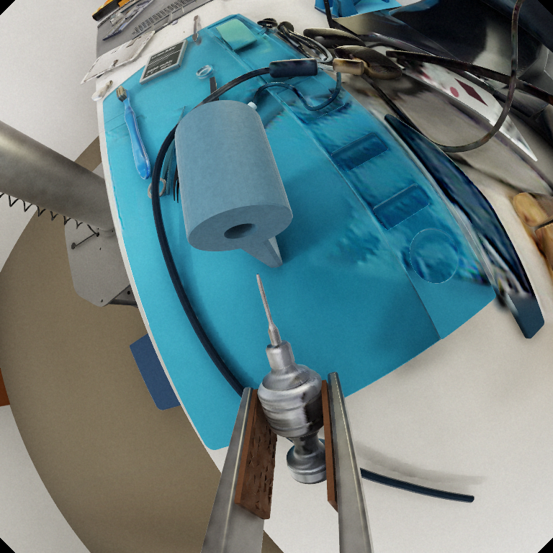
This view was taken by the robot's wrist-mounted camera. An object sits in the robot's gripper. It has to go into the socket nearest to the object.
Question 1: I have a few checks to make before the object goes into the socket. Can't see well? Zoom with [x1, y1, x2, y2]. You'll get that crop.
[130, 170, 360, 400]
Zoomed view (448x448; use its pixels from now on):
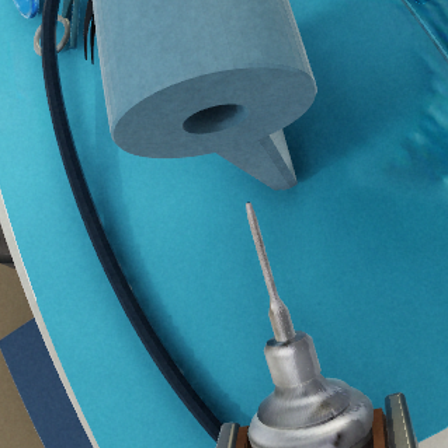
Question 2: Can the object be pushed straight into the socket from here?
No. Tilt the object's rear end 14° toward the viewer, pivoting on its leading end. Move the object 2 mm to the left and 4 mm toward the viewer. Then push it straight in.
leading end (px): (247, 201)
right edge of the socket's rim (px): (249, 111)
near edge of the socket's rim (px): (212, 106)
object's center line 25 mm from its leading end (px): (284, 331)
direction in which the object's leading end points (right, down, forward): [-0.26, -0.96, -0.06]
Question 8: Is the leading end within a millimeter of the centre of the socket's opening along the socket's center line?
no
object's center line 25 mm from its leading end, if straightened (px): (283, 338)
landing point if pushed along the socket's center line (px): (228, 124)
